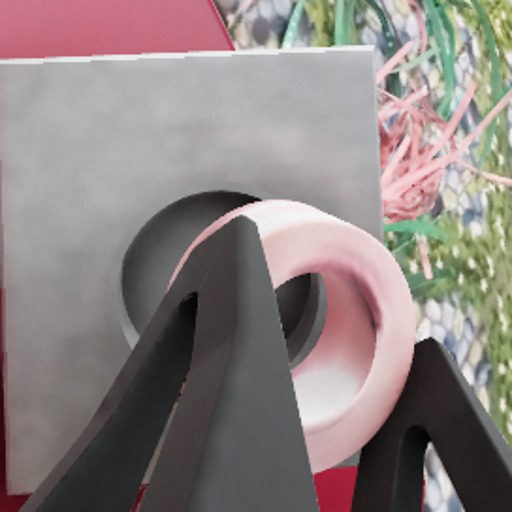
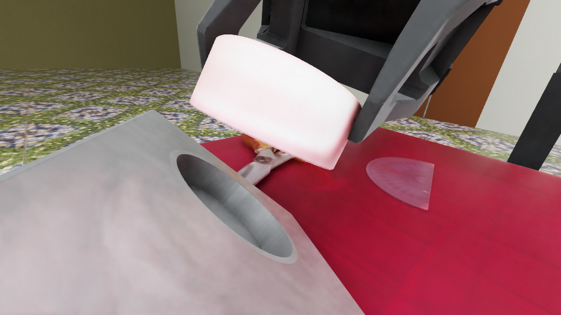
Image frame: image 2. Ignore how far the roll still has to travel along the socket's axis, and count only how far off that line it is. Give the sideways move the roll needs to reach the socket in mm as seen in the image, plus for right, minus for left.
+7.4 mm

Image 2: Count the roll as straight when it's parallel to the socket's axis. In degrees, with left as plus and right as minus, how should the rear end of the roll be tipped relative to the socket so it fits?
-16°

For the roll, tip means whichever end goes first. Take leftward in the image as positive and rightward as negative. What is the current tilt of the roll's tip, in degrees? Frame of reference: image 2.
-16°

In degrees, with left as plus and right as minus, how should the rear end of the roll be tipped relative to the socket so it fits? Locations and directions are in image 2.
-16°

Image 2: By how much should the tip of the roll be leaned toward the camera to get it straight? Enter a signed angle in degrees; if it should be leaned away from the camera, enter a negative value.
5°

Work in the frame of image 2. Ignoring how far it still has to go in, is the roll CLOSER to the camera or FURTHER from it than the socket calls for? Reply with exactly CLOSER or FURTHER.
CLOSER

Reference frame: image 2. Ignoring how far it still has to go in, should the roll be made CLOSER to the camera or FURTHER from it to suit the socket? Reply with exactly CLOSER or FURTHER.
FURTHER

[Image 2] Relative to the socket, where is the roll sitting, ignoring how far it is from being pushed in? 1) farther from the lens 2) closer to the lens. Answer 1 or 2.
2
